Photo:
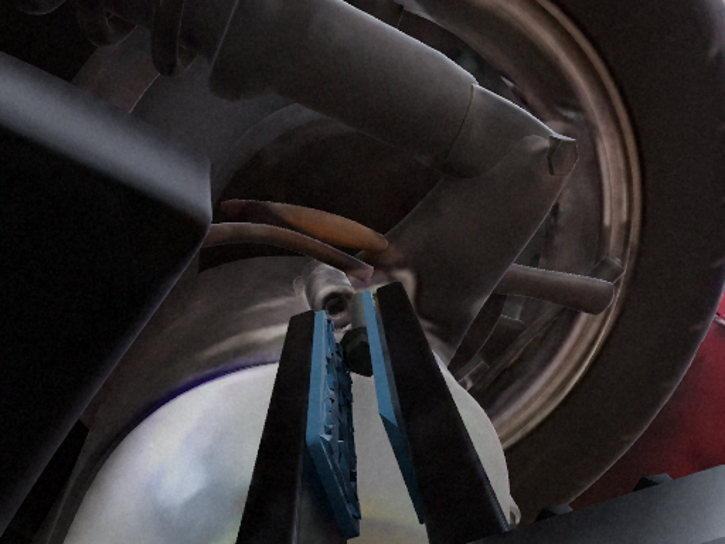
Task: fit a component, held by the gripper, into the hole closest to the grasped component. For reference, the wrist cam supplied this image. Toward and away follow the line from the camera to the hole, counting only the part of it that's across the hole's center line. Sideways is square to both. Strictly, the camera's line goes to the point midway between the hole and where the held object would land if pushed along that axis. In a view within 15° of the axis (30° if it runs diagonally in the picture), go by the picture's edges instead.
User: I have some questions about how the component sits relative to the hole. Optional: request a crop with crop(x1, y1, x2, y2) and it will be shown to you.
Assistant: crop(300, 210, 450, 360)
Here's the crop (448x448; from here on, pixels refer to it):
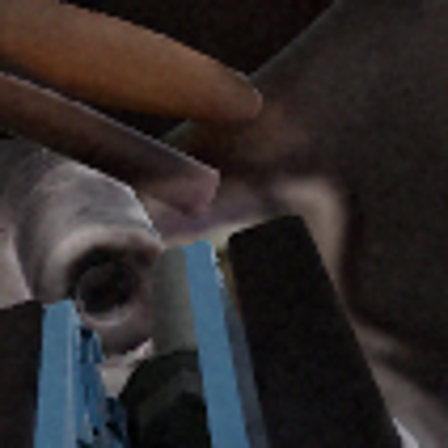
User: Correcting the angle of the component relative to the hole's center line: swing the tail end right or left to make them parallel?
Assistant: Right
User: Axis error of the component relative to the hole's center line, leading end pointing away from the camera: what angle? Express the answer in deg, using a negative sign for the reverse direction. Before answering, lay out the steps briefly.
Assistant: If it were straight, the component would be seen about 26° from end-on
It's seen about 19° from end-on
Its tail end leans 26 - 19 = 7° towards the camera, so its leading end points away from the camera
So: +7
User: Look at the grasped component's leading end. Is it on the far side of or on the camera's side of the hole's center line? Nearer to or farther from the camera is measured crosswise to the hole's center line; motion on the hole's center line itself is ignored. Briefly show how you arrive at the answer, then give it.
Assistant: Leading end at (181, 272), hole at (106, 293)
Gap along the axis ≈ 10.9 mm
Pushed straight in, it lands at (159, 230)
Its miss has a component of 35.3 px towards the camera
Scale that way ≈ 8.93 px/mm
Offset = 35.3 / 8.93 = 4.0 mm
So: Camera's side
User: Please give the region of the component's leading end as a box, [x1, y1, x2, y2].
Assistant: [150, 243, 212, 301]
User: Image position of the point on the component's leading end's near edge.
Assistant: (169, 244)
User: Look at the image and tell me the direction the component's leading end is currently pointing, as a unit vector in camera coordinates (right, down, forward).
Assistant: [-0.03, -0.28, 0.96]
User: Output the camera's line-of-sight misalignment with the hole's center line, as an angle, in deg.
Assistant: 26
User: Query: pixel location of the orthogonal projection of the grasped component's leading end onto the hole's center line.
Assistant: (125, 339)
